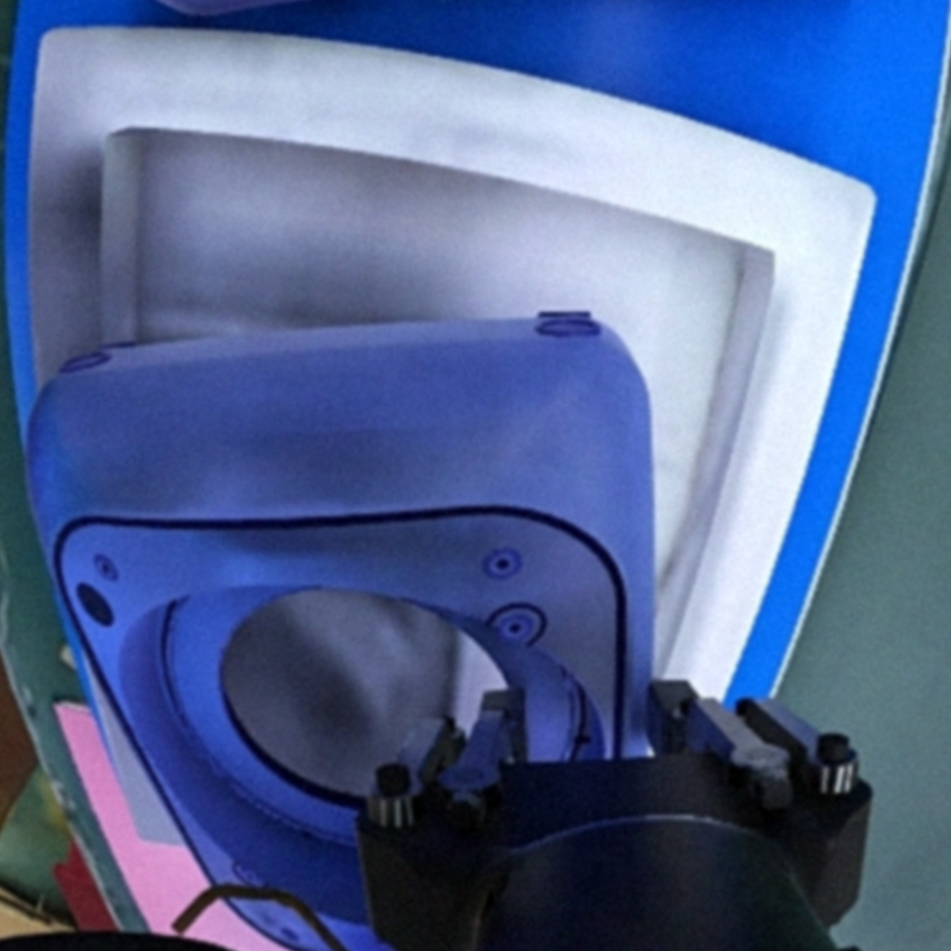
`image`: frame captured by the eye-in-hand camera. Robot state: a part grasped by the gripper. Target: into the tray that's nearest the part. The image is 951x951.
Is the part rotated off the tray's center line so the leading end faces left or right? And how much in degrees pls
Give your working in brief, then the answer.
Leading end at (377, 675)
50 mm back along its center line: (351, 787)
If it were straight, that would be at (362, 790)
The difference has a component of 10.8 px left
At about 3.56 px/mm, that's 10.8 / 3.56 = 3.0 mm
Its back end leans asin(3.0 / 50) = 3° that way, so its leading end points right
Answer: 3 deg right
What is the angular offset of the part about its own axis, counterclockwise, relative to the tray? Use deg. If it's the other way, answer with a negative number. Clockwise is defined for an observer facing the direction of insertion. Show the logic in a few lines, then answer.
Across its leading end, its midline runs from (149, 670) to (643, 664)
Matched to the tray, that would run from (138, 632) to (636, 703)
So it's rolled about 11° counterclockwise
Answer: 11
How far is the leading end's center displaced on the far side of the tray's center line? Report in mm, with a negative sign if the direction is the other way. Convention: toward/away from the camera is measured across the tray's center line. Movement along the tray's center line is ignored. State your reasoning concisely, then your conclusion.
Leading end at (377, 675), tray at (395, 596)
Gap along the axis ≈ 18.0 mm
Pushed straight in, it lands at (382, 642)
Its miss has a component of 47.3 px away from the camera
Scale that way ≈ 2.29 px/mm
Offset = 47.3 / 2.29 = 20.7 mm
Answer: 20.7
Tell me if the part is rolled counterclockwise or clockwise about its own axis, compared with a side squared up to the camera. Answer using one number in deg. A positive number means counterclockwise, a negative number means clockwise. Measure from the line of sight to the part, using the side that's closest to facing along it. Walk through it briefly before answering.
Across its leading end, its midline runs from (149, 670) to (643, 664)
Square to the camera, that would run from (135, 600) to (624, 731)
So it's rolled about 20° counterclockwise
Answer: 20
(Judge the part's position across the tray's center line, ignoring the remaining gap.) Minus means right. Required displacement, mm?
-2.0 mm
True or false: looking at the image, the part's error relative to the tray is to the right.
False
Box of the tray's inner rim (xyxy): [99, 127, 772, 832]
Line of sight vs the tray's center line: 35 deg
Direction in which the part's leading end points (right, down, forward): [-0.07, -0.43, 0.90]
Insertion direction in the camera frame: [-0.13, -0.44, 0.89]
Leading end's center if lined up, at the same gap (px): (390, 628)
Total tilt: 4 deg
